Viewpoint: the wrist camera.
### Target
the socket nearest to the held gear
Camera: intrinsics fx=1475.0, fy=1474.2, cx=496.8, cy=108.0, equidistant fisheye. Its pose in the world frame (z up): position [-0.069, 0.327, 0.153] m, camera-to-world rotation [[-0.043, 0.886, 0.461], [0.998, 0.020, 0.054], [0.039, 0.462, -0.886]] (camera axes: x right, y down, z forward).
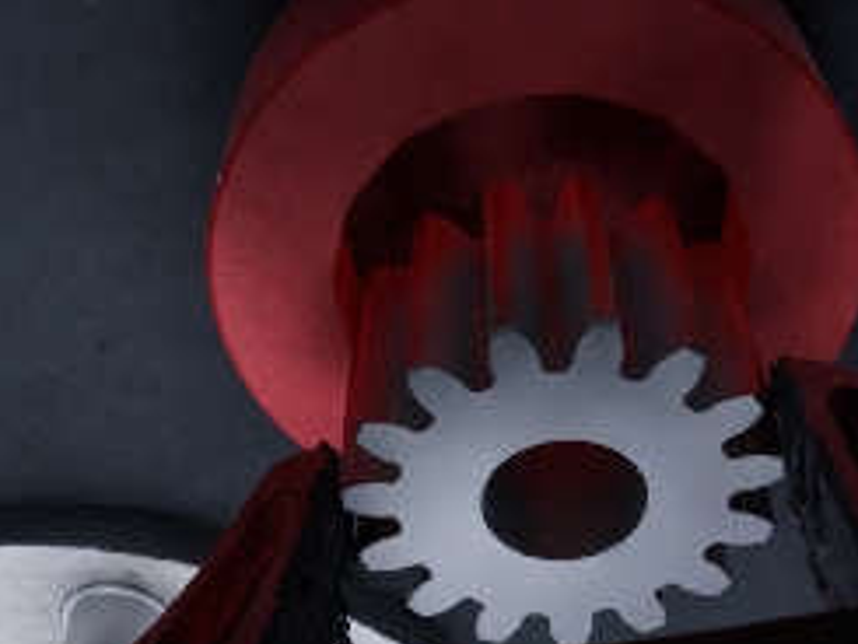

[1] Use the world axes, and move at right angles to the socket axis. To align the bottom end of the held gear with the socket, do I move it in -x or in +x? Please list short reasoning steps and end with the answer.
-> Move right ≈ 0.1 mm, along [-0.15, 0.99, 0.00]
Move away from the camera ≈ -6.0 mm, along [0.99, 0.15, 0.00]
x: 0.1 × -0.15 + -6.0 × 0.99 = -6.0 mm
Final answer: -x
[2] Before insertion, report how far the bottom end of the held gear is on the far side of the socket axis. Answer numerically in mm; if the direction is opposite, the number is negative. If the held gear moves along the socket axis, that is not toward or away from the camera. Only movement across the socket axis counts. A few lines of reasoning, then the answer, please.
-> Leading end at [550, 342], socket at [544, 281]
Gap along the axis ≈ 3.0 mm
Pushed straight in, it lands at [548, 326]
Its miss has a component of 45.2 px away from the camera
Scale that way ≈ 7.5 px/mm
Offset = 45.2 / 7.5 = 6.0 mm
Final answer: +6.0
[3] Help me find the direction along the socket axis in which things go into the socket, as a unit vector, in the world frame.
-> [0.00, 0.00, -1.00]
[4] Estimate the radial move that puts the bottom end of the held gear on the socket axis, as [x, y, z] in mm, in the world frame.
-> [-6.0, -0.9, 0.0]
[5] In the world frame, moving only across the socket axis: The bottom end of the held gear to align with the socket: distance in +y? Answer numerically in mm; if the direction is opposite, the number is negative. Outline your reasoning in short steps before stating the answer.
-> Move right ≈ 0.1 mm, along [-0.15, 0.99, 0.00]
Move away from the camera ≈ -6.0 mm, along [0.99, 0.15, 0.00]
y: 0.1 × 0.99 + -6.0 × 0.15 = -0.8 mm
Final answer: -0.8
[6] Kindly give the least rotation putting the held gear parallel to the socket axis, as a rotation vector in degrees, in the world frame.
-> [-1, 0, 0]
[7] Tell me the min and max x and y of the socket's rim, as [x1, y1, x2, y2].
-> [332, 93, 751, 440]
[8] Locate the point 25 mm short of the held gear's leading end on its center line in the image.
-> [564, 500]
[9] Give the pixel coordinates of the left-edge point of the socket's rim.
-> [334, 304]
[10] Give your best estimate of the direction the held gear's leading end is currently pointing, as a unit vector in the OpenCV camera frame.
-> [-0.02, -0.47, 0.88]
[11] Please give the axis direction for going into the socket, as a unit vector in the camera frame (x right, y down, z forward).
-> [-0.04, -0.46, 0.89]
